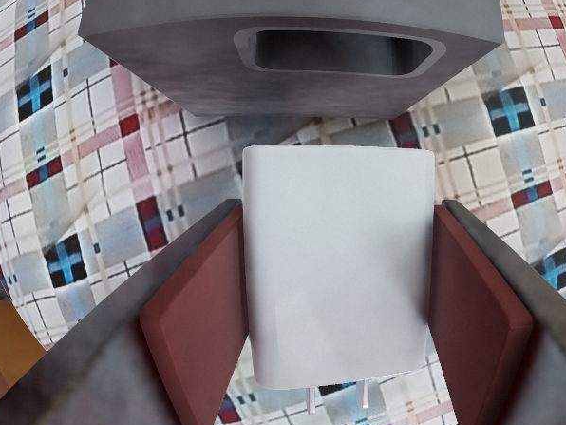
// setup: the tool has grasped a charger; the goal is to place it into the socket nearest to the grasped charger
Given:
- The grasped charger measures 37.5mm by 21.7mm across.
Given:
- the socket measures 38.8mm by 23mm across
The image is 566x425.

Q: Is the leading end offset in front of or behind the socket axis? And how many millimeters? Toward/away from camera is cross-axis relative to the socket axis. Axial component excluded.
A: in front, 2.5 mm

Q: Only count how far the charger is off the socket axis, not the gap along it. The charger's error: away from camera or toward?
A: Toward the camera.

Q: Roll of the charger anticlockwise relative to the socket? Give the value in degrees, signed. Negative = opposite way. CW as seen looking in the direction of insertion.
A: -7

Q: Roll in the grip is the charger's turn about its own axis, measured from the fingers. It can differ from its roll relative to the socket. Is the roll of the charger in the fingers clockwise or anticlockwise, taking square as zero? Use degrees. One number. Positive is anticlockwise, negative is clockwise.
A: -16

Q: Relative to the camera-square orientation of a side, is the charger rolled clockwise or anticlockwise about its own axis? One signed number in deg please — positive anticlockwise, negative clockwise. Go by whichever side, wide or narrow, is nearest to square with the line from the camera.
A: -14

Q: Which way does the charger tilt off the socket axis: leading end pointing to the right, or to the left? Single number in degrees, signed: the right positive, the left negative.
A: -1

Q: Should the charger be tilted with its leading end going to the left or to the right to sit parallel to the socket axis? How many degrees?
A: right, 1 degree

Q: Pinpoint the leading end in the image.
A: (336, 151)

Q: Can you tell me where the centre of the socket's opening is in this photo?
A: (338, 54)

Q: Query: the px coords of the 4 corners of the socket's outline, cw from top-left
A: (243, 30), (441, 44), (407, 77), (256, 69)

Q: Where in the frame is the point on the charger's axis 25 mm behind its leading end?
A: (336, 271)

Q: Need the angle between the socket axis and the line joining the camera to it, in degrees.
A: 68 degrees

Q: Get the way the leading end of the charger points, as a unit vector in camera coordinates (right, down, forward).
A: [0.00, -1.00, -0.09]

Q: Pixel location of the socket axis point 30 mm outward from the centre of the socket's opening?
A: (336, 189)

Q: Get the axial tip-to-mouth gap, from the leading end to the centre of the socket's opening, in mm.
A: 22.1 mm

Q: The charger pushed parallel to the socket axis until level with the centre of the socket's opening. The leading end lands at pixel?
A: (338, 50)
